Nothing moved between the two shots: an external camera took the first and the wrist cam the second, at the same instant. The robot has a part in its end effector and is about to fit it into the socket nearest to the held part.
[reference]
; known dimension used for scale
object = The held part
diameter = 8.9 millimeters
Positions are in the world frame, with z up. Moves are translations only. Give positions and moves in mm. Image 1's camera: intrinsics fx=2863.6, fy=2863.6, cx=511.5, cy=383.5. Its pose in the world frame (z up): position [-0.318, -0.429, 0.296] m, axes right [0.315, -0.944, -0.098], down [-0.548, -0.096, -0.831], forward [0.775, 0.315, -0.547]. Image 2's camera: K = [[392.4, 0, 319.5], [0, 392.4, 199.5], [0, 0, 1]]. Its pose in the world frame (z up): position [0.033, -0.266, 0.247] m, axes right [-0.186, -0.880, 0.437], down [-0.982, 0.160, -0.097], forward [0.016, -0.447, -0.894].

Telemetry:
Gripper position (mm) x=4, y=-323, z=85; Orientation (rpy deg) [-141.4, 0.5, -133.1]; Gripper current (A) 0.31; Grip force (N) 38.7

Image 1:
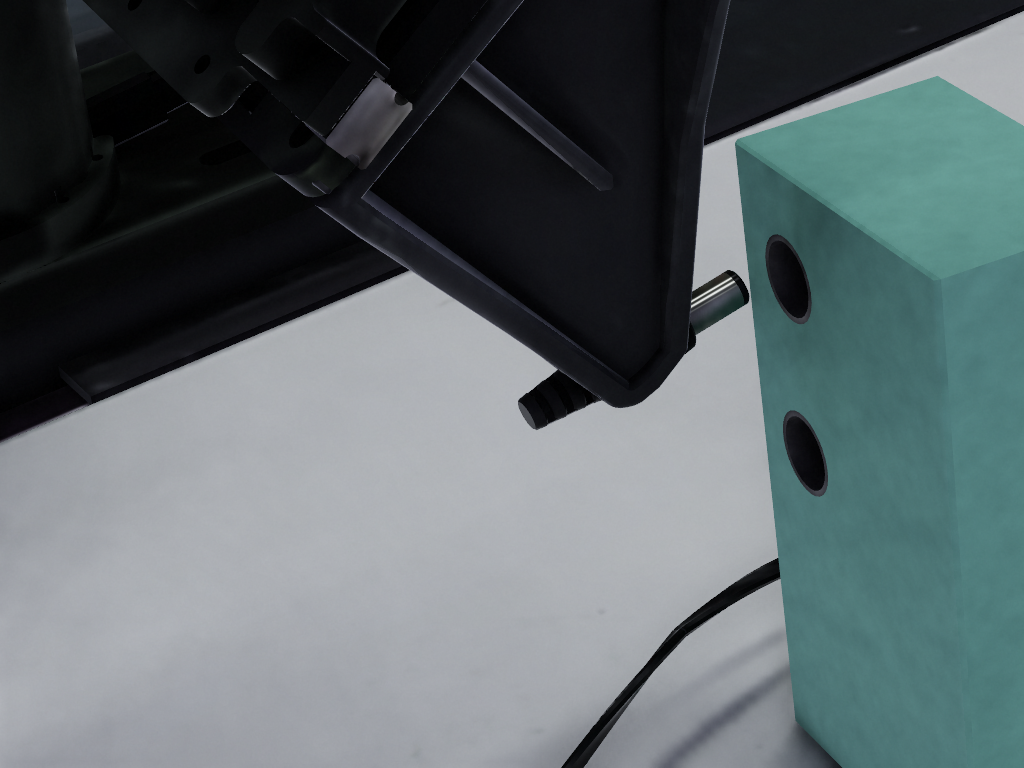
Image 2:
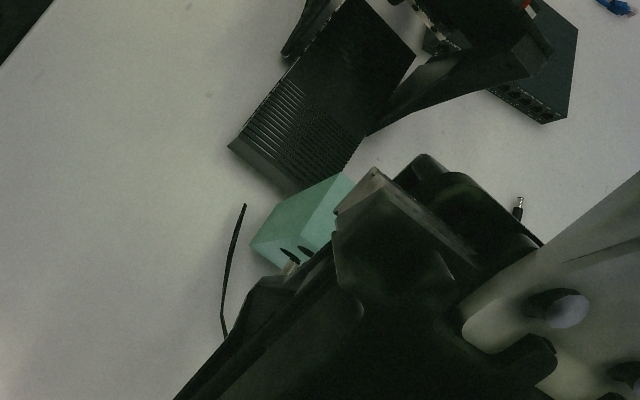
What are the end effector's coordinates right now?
x=4, y=-323, z=85
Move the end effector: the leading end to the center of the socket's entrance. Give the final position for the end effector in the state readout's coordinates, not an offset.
x=5, y=-330, z=86
